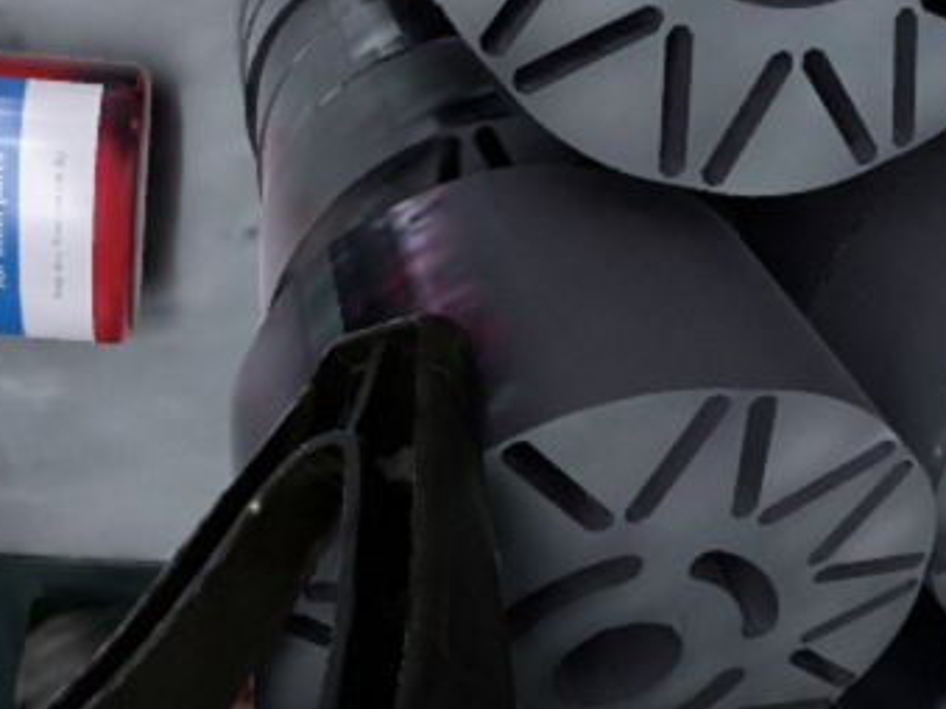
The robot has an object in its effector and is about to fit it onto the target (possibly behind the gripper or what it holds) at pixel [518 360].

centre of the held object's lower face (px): (518, 420)
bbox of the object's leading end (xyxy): [228, 164, 778, 606]
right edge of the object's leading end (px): (777, 310)
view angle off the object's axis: 44°
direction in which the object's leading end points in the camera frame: [-0.27, -0.49, 0.83]
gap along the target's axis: 18 mm
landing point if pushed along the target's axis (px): (491, 352)
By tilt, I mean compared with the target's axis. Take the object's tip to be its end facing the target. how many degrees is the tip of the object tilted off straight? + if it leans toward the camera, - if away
+7°
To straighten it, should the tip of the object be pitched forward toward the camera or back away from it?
The tip should be pitched back away from the camera.
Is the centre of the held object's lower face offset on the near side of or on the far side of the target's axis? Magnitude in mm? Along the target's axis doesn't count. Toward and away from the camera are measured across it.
near side, 3 mm
